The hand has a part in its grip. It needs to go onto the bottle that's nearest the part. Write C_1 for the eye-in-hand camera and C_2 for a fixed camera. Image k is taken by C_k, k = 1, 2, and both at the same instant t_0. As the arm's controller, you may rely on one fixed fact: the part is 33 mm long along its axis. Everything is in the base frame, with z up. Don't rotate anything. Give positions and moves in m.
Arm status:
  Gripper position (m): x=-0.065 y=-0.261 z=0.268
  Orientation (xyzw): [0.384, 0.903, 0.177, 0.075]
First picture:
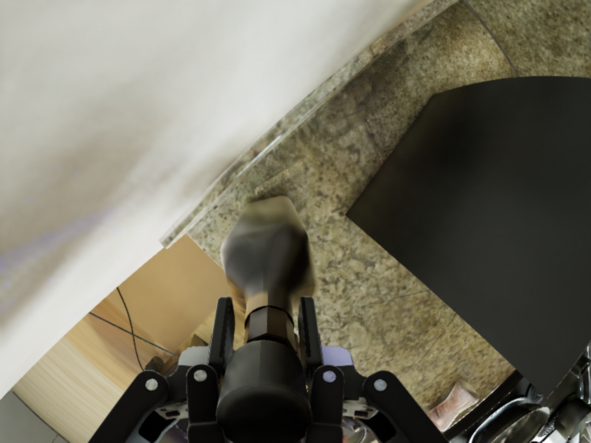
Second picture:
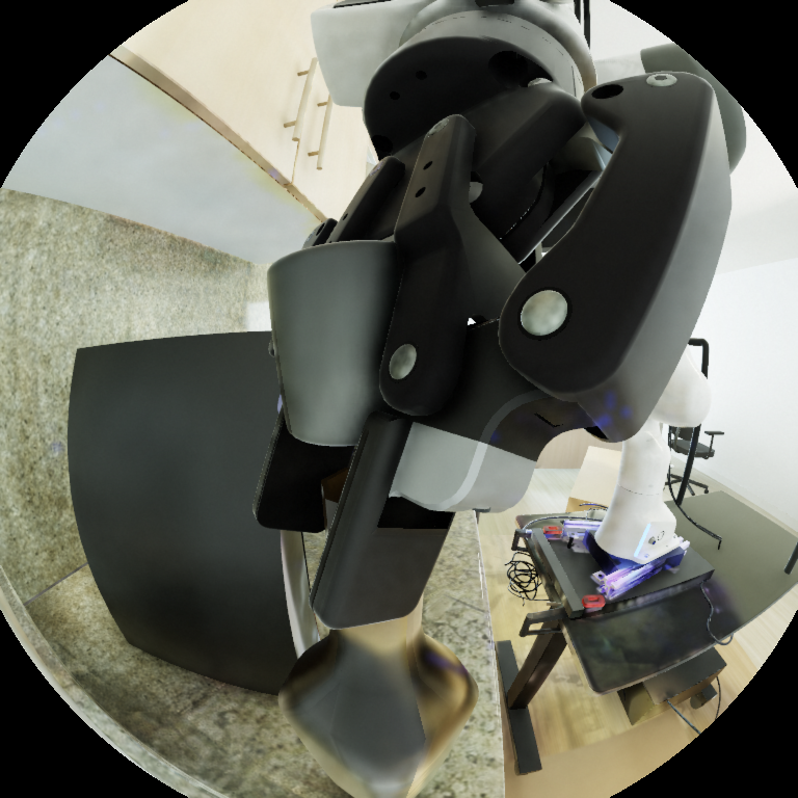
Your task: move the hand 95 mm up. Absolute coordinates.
x=-0.065 y=-0.261 z=0.363
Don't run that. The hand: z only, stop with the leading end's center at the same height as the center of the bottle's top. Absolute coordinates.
x=-0.065 y=-0.261 z=0.252
